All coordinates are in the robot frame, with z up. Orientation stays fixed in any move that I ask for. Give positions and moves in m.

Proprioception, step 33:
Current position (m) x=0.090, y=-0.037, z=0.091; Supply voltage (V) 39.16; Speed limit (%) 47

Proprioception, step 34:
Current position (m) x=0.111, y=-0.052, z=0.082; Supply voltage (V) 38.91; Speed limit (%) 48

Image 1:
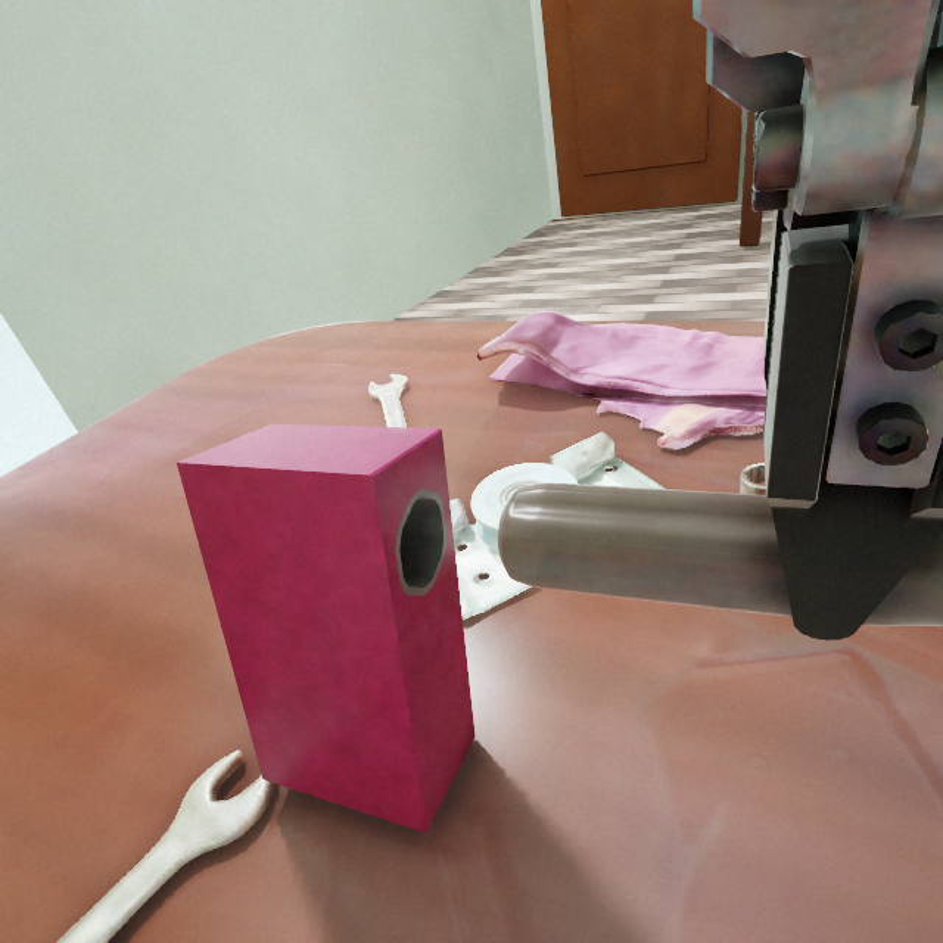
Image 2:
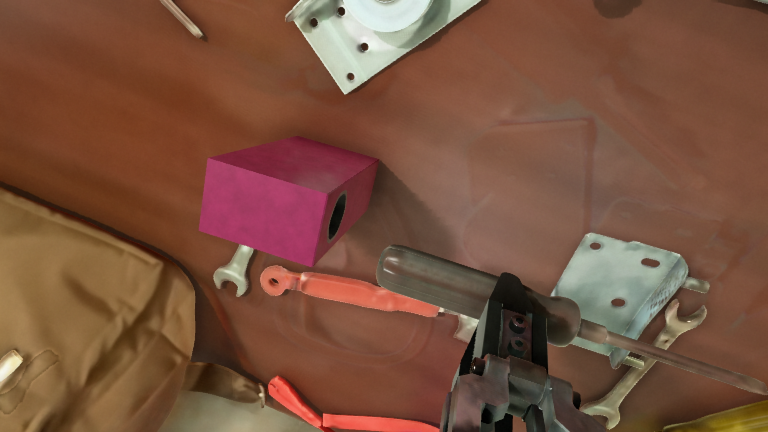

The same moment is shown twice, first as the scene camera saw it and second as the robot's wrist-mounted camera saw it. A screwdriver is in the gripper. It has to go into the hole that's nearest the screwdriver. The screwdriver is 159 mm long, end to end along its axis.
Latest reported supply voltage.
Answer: 38.91 V
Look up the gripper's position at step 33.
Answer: x=0.090, y=-0.037, z=0.091
